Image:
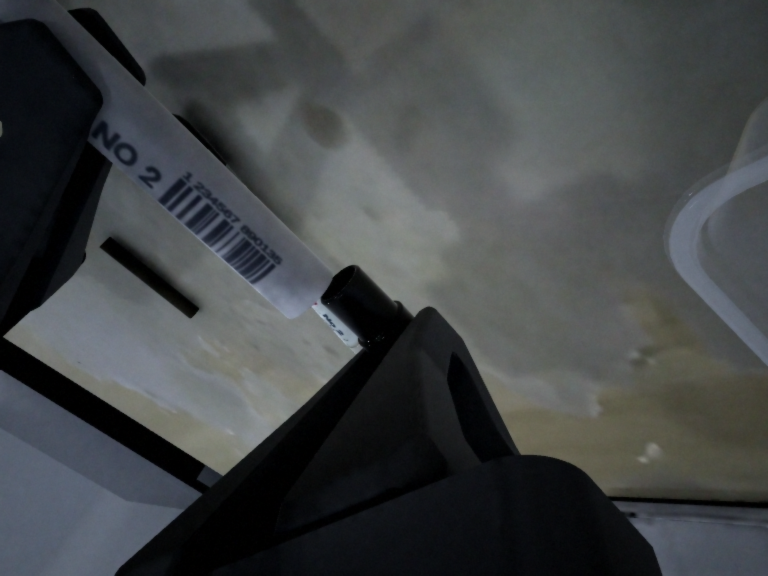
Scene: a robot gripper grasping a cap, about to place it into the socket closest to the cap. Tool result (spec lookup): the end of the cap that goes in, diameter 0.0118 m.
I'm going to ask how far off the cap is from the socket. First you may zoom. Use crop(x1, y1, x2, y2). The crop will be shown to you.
crop(250, 190, 430, 370)
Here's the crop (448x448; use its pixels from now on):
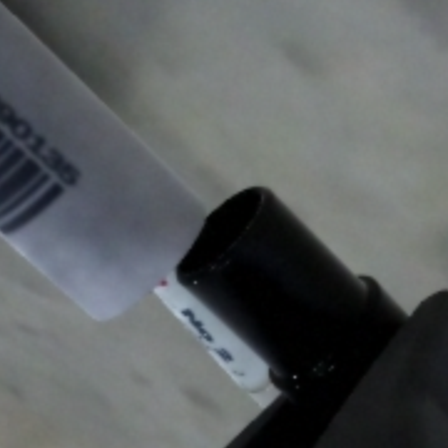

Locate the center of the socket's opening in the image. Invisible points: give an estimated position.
(149, 259)

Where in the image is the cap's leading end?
(219, 230)

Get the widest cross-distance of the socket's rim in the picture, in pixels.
137 px

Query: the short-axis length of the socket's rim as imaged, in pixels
40 px

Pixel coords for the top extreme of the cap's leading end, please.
(264, 183)

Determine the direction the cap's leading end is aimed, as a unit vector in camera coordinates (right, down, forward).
[-0.65, -0.66, -0.39]

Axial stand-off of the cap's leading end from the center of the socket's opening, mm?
2.9 mm

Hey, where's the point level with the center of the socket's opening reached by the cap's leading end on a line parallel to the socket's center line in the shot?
(197, 209)

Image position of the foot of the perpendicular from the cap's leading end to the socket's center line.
(172, 280)
